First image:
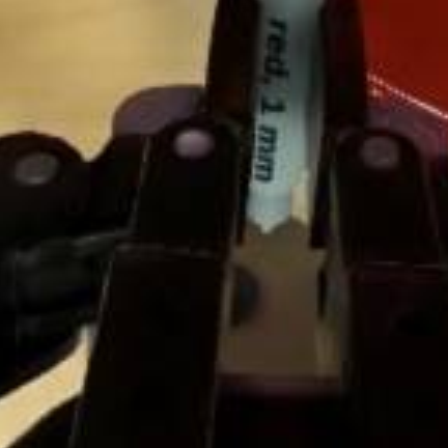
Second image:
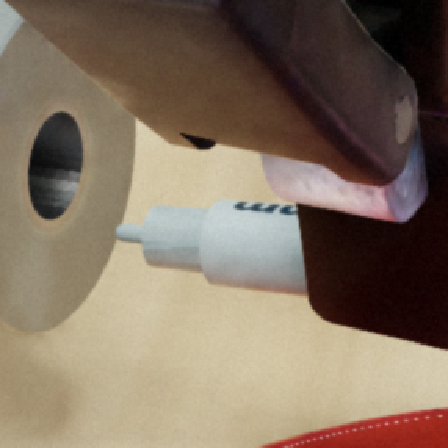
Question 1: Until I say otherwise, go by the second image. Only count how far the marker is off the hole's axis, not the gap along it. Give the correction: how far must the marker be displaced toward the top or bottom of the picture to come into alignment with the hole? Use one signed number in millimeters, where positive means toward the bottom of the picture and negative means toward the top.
-8.0 mm

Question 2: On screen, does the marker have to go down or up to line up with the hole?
Up

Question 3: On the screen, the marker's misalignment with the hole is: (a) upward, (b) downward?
(b) downward

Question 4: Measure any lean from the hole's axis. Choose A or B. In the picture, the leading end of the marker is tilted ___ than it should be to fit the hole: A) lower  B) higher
A

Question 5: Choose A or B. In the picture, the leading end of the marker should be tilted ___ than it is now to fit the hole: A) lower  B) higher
B

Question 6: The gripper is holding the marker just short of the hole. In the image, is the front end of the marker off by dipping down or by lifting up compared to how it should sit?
down

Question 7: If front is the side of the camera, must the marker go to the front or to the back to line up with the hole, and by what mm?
To the back, 3.7 mm.

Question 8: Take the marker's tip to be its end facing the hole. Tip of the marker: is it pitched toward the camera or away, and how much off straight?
Away, 3.6°

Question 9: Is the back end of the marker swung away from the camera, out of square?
No
